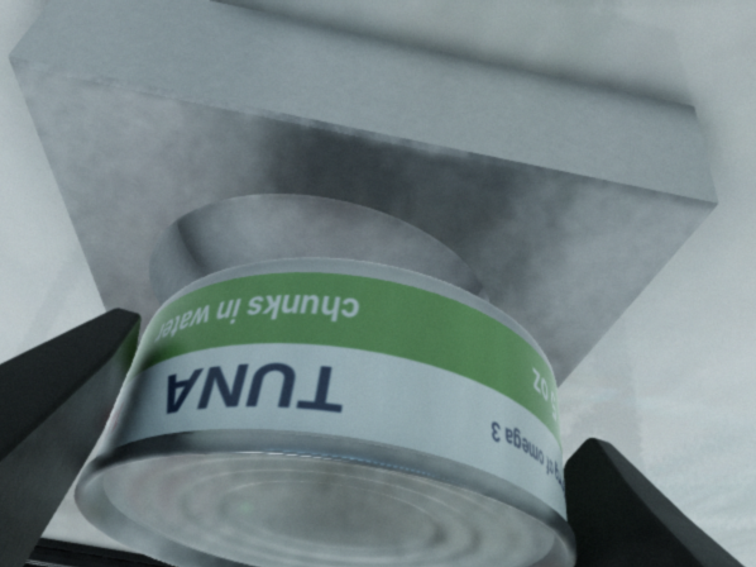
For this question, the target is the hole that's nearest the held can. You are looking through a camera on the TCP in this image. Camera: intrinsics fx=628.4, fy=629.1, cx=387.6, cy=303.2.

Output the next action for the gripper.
Move the held can 9.6 mm to the left and 17.0 mm away from the viewer. Then slide it straight in.

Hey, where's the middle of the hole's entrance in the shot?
(320, 315)

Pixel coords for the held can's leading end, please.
(351, 377)

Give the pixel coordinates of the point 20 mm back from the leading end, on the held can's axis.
(338, 469)

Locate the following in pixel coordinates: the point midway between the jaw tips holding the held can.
(371, 392)

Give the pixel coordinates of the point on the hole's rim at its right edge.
(484, 345)

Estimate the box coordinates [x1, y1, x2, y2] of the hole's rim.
[149, 193, 491, 393]

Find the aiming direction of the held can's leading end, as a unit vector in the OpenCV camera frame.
[0.10, -0.80, 0.59]

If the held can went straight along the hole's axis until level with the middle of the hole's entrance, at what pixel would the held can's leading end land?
(367, 283)

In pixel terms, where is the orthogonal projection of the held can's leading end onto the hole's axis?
(302, 403)
